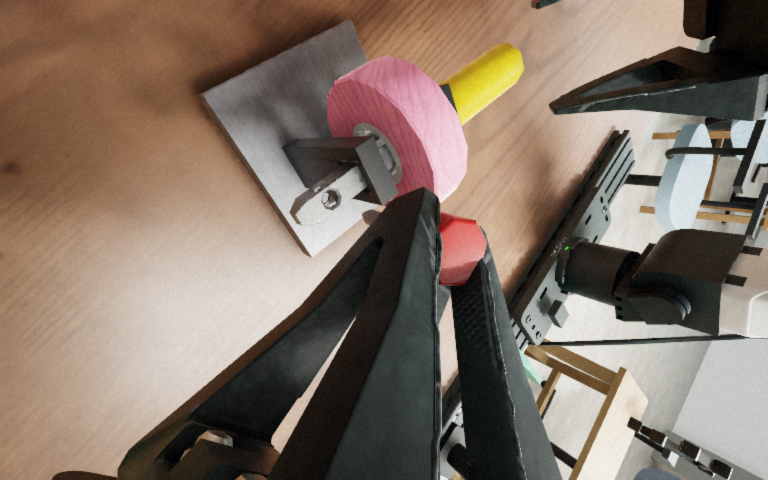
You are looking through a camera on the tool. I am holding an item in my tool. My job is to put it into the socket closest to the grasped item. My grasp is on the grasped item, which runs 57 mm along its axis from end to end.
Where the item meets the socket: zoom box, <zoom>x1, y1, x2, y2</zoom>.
<zoom>290, 130, 400, 240</zoom>
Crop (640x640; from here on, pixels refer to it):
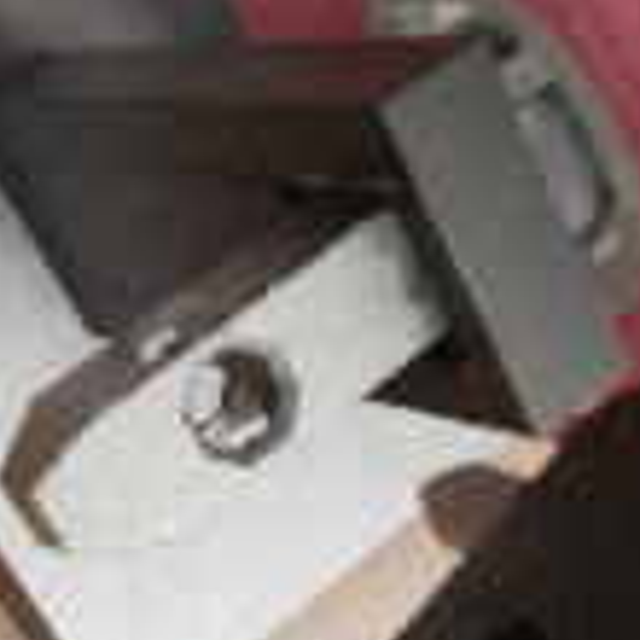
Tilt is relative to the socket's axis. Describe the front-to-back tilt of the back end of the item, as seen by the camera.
Leaning toward the camera
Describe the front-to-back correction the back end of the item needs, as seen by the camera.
Leaning away from the camera
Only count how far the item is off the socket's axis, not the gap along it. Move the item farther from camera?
No
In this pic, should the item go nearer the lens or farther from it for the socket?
Nearer
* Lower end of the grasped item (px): (436, 493)
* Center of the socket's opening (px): (242, 400)
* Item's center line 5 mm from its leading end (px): (466, 506)
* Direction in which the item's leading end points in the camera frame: [-0.41, -0.21, 0.89]
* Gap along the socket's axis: 0.025 m
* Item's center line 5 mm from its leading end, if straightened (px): (481, 506)
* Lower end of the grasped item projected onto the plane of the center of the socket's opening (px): (242, 438)
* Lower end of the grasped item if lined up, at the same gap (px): (436, 450)
